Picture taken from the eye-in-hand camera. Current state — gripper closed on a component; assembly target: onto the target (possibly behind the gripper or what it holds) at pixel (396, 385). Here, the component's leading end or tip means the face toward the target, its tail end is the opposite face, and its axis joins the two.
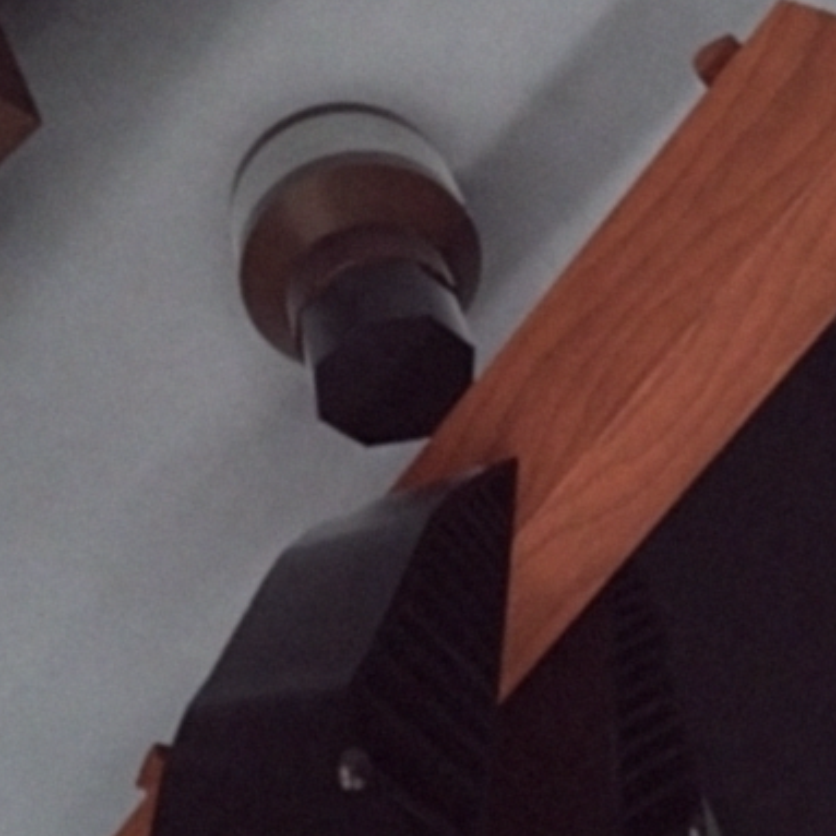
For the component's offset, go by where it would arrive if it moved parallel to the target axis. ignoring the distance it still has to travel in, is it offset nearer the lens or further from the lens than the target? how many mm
nearer the lens, 9.9 mm

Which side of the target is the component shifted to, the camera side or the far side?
The camera side, 9.9 mm.

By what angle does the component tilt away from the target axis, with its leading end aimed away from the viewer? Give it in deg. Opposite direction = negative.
3.0

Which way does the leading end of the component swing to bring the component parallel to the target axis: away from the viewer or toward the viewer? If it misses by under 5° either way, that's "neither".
neither

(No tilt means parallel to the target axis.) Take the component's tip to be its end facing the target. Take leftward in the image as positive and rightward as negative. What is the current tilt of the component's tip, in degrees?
13.4°

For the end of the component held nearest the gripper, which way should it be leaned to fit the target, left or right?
left

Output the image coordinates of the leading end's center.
(409, 431)

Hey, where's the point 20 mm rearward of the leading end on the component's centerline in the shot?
(464, 503)

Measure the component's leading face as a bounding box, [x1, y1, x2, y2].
[142, 42, 715, 756]

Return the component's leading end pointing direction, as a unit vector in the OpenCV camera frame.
[-0.46, -0.53, 0.71]

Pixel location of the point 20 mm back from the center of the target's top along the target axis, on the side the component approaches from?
(418, 457)

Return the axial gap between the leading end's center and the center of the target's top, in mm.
24.0

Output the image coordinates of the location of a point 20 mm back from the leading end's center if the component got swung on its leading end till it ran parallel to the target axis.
(436, 519)

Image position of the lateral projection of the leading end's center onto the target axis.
(423, 472)

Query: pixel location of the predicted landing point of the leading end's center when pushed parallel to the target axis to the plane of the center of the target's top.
(382, 344)
